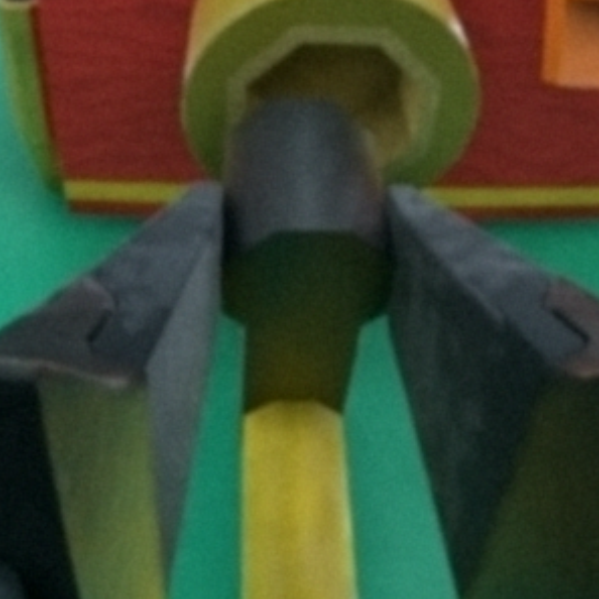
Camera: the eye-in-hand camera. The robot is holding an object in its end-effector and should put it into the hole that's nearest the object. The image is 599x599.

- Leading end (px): (297,156)
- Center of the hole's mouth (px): (332,117)
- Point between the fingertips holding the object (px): (300,221)
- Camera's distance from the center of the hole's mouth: 12.3 cm
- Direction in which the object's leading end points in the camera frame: [0.00, -0.58, 0.81]
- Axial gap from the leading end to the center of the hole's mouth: 7.0 mm
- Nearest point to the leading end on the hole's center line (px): (336,145)
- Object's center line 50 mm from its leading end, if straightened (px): (313,457)
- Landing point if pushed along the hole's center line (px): (295,128)
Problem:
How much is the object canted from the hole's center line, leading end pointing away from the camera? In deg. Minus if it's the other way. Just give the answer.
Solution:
1
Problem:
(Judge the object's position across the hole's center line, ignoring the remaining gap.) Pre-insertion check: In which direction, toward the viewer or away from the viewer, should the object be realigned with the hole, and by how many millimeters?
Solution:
Toward the viewer, 1.4 mm
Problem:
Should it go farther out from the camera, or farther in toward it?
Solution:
Farther in toward the camera, 1.4 mm.
